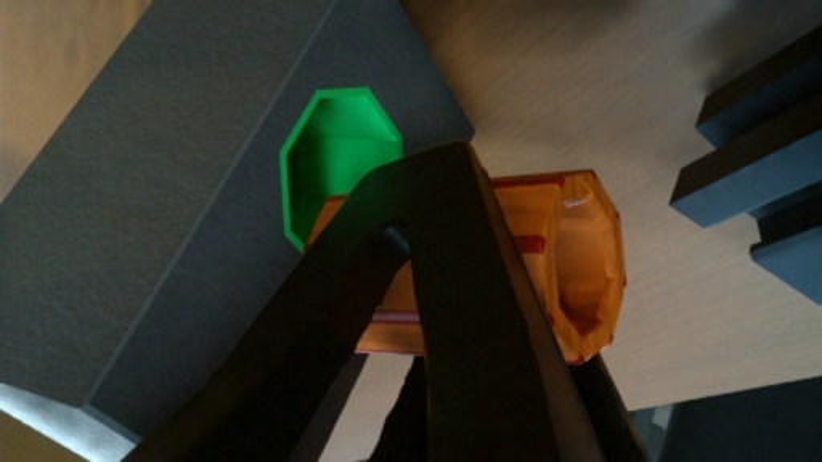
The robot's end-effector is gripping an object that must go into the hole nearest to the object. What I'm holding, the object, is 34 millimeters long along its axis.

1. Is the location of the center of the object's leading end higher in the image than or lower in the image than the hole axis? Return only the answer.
Lower
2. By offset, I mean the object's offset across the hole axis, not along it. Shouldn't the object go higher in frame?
Yes
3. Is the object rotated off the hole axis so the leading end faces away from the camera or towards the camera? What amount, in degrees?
1.0° away
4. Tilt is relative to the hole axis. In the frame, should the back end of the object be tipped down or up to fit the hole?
down
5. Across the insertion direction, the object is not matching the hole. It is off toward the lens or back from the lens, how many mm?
Toward the lens, 0.7 mm.
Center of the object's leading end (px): x=358, y=268
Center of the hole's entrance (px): x=347, y=182
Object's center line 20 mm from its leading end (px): x=482, y=266
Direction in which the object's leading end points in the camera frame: [-0.80, 0.04, 0.60]
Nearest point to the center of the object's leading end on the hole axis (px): x=369, y=183
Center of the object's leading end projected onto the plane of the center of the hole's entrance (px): x=336, y=265
